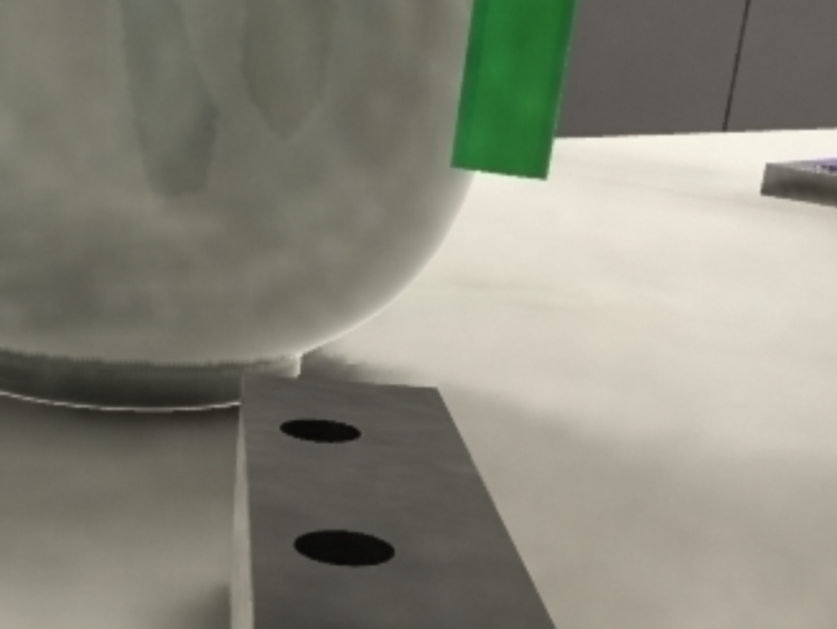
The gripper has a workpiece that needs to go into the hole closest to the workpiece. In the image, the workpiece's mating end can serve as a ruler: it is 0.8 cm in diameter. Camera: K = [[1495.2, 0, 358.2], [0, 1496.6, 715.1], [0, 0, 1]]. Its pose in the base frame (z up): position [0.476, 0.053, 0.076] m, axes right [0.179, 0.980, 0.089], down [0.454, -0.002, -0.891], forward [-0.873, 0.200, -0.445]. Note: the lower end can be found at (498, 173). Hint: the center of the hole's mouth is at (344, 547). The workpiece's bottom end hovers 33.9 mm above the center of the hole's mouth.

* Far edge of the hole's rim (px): (347, 530)
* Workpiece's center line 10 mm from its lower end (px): (518, 41)
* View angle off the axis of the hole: 70°
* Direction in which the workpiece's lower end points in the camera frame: [-0.13, 0.92, 0.37]
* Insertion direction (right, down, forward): [-0.09, 0.89, 0.45]
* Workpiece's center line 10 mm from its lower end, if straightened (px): (515, 40)
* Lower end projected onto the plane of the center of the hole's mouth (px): (450, 560)
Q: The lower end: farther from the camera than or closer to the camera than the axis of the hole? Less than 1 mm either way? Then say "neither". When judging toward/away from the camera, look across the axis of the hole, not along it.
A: neither
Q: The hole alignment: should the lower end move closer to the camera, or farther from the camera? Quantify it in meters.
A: 0.000 m
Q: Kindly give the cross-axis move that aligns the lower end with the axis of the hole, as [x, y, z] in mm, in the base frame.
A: [-2.7, -9.5, 0.0]
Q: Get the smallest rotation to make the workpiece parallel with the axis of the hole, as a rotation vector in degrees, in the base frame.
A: [3, 4, 0]
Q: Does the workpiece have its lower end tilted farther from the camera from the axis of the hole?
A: No
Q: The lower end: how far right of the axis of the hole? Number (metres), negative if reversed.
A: 0.010
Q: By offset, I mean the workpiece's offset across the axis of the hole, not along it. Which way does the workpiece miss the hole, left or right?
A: right
